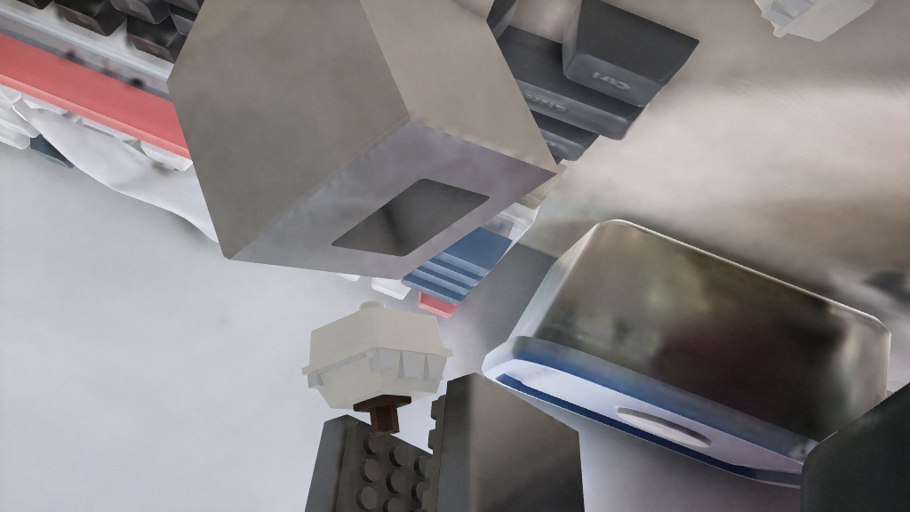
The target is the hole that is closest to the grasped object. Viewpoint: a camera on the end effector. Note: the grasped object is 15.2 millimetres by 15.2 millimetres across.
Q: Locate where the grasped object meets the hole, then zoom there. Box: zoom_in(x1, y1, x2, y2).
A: zoom_in(130, 2, 640, 512)
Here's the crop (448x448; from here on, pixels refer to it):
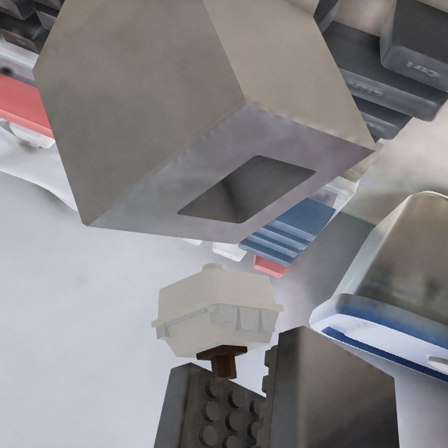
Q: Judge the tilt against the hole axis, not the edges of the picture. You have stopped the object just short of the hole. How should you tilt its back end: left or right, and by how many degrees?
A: Right, 14°
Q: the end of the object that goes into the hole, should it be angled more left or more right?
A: left
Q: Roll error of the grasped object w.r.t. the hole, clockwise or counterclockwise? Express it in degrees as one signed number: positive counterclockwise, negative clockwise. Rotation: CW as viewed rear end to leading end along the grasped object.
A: 7
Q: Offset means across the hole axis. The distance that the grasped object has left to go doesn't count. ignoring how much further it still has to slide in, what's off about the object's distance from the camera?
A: it's too far
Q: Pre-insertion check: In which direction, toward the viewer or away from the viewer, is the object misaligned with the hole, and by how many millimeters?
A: Away from the viewer, 6.9 mm
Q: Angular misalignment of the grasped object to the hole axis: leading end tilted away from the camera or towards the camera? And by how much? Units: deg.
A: towards, 1°
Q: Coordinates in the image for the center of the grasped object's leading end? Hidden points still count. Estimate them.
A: (212, 265)
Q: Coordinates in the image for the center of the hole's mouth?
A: (248, 192)
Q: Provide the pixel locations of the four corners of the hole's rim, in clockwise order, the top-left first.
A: (174, 213), (256, 154), (318, 171), (241, 224)
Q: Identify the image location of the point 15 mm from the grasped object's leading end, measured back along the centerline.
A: (222, 357)
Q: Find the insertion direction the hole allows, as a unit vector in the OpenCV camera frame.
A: [-0.37, -0.86, 0.34]
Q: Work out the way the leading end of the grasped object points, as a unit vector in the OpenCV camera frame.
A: [-0.14, -0.93, 0.33]
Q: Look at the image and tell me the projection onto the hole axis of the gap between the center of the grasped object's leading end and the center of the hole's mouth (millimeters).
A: 6.6 mm
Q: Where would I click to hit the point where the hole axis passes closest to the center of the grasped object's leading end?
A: (263, 228)
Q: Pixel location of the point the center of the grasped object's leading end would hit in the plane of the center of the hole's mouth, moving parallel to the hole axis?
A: (198, 229)
